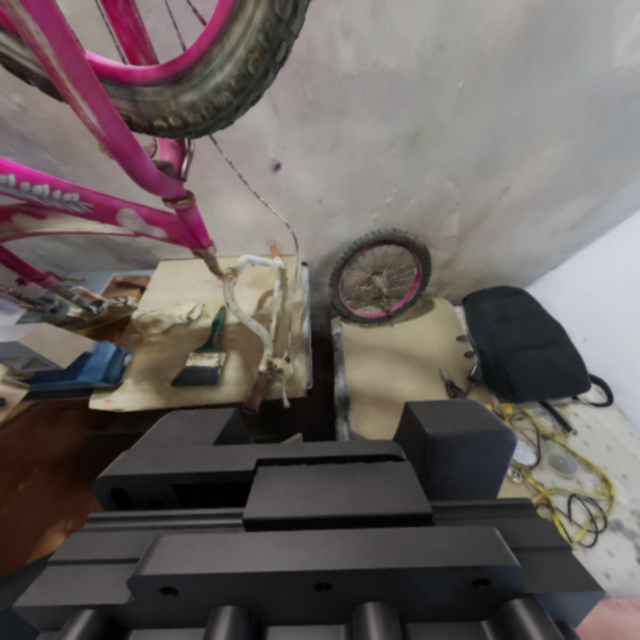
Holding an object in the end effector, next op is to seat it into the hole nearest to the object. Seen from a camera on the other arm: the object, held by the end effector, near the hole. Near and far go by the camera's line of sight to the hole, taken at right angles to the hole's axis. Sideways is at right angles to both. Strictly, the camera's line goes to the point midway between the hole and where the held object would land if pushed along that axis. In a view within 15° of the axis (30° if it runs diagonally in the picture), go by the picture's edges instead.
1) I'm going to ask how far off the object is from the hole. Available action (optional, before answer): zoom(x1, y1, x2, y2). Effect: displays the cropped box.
zoom(0, 320, 100, 420)
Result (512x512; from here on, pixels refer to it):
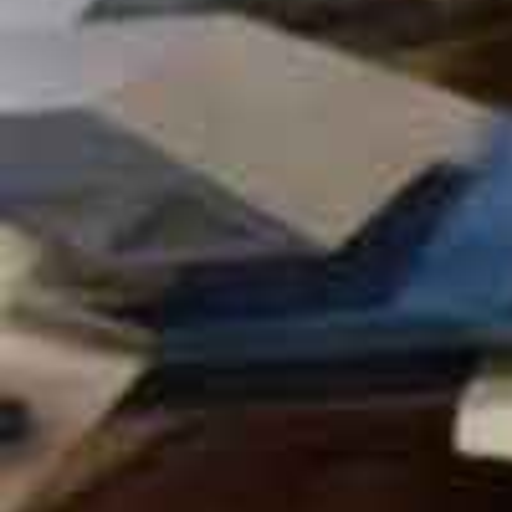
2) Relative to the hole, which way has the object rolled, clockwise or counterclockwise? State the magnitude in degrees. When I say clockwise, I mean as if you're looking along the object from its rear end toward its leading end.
Counterclockwise, 6 degrees
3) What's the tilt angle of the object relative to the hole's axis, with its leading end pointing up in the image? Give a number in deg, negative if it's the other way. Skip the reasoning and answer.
+7
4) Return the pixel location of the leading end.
[48, 305]
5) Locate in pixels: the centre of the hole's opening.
[132, 218]
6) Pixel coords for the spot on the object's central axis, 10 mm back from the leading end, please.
[17, 335]
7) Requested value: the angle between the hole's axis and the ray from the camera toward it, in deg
68 degrees
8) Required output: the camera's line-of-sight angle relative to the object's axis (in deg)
72 degrees
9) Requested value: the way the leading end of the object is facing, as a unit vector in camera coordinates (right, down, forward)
[-0.11, -0.75, 0.66]
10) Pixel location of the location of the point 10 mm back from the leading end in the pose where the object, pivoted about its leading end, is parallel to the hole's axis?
[12, 333]
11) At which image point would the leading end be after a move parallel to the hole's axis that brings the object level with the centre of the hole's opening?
[167, 213]
